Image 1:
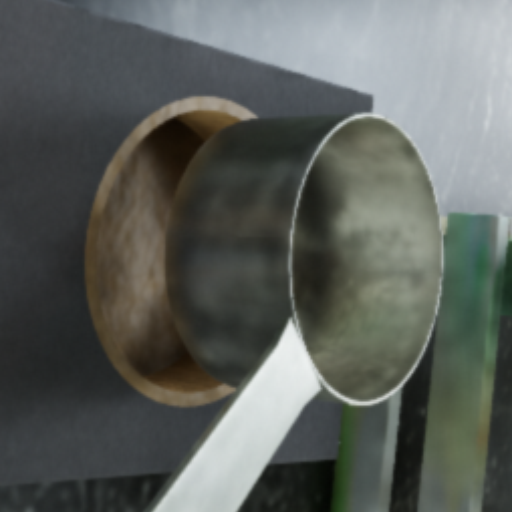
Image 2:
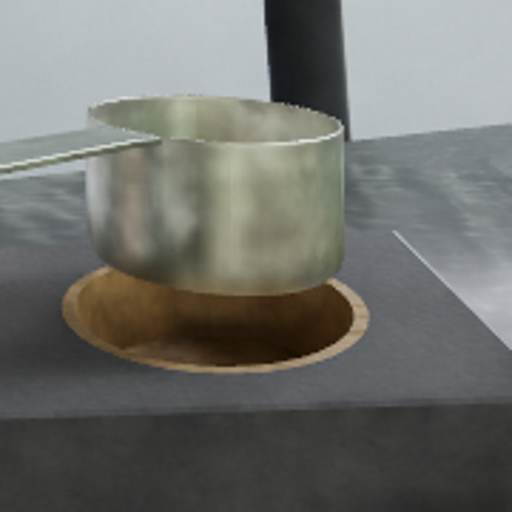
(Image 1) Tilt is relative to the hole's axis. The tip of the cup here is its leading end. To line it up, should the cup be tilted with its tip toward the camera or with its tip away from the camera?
Tilt it 4° with its tip away from the camera.
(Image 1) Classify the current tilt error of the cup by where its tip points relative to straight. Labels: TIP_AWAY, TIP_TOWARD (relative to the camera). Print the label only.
TIP_TOWARD
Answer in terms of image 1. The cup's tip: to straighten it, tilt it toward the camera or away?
Away, by 4°.
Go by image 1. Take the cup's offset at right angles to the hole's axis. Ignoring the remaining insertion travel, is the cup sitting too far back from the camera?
Yes.
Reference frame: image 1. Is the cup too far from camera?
Yes
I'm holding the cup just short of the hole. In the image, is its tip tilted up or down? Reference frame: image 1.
Down
